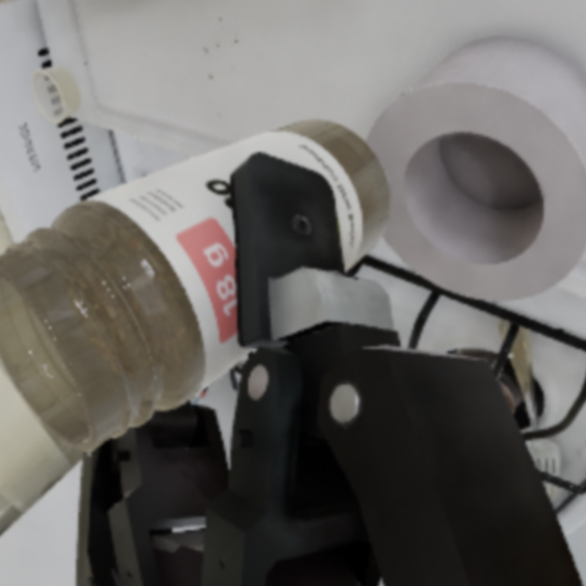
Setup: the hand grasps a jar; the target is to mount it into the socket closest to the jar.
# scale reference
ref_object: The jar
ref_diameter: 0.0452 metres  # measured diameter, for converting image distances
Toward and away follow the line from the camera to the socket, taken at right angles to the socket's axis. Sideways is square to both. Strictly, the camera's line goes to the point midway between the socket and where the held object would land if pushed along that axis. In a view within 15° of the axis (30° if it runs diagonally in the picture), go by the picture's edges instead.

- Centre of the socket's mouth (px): (471, 202)
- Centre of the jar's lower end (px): (326, 190)
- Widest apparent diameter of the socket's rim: 148 px
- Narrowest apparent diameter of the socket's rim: 122 px
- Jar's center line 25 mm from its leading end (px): (279, 217)
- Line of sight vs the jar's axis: 36°
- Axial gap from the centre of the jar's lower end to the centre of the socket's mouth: 26 mm
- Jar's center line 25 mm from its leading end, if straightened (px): (280, 234)
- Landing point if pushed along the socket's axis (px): (365, 153)
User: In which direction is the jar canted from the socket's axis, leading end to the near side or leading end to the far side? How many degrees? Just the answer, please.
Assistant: 10° to the far side
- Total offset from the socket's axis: 39 mm
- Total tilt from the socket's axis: 12°
